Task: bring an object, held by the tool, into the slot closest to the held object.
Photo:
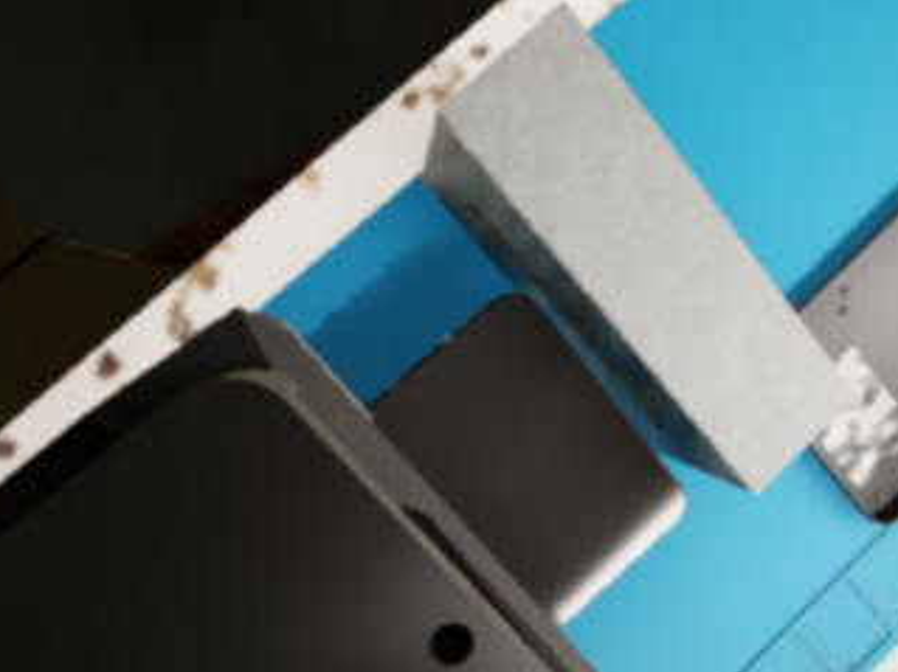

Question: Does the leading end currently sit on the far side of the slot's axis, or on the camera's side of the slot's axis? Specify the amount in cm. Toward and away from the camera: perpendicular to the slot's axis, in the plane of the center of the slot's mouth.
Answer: Unclear from this view: somewhere between 0.60 cm to the camera's side and 0.70 cm to the far side. A closer look or another angle would help.

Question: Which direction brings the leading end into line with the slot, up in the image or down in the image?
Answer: Up

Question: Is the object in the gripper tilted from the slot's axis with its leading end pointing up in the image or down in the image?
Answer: Down
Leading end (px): (608, 396)
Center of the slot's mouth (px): (571, 323)
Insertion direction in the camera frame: [0.72, -0.68, 0.09]
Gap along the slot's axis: 0.51 cm
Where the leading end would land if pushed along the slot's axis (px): (624, 382)
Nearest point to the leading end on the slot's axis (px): (555, 338)
